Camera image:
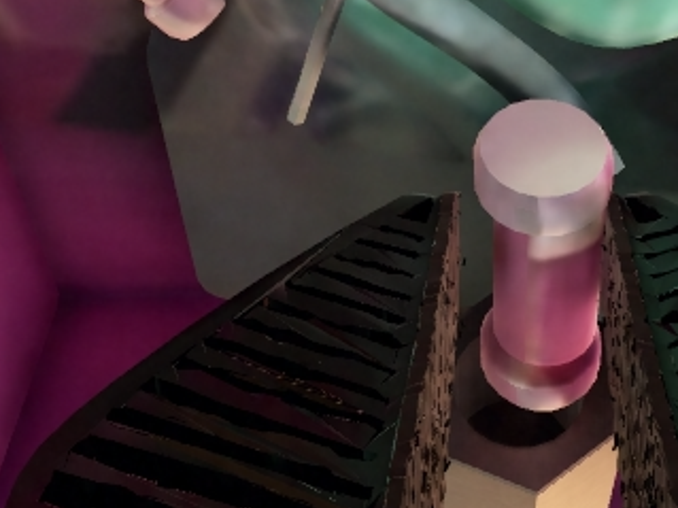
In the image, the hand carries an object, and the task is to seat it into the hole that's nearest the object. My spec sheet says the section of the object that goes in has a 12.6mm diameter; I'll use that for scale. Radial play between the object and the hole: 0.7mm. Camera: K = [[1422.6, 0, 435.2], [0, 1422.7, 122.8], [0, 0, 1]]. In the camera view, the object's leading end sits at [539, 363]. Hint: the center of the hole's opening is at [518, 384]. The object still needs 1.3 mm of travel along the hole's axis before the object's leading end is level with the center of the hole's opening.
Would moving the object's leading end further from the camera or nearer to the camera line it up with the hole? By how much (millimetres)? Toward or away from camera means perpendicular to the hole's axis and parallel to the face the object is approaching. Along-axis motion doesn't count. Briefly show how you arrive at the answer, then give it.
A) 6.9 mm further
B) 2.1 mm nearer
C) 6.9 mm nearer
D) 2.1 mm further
Leading end at [539, 363], hole at [518, 384]
Gap along the axis ≈ 1.3 mm
Pushed straight in, it lands at [538, 368]
Its miss has a component of 18.0 px further from the camera
Scale that way ≈ 8.68 px/mm
Offset = 18.0 / 8.68 = 2.1 mm
So: B

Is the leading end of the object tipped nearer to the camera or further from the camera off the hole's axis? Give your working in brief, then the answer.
Leading end at [539, 363]
30 mm back along its center line: [557, 189]
If it were straight, that would be at [552, 220]
The difference has a component of 32.4 px further from the camera
At about 9.59 px/mm, that's 32.4 / 9.59 = 3.4 mm
Its rear end leans asin(3.4 / 30) = 7° that way, so its leading end points nearer to the camera
So: Nearer
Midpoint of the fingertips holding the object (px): [529, 222]
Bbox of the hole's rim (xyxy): [453, 324, 584, 447]
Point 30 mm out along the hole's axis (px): [527, 245]
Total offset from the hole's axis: 2.9 mm
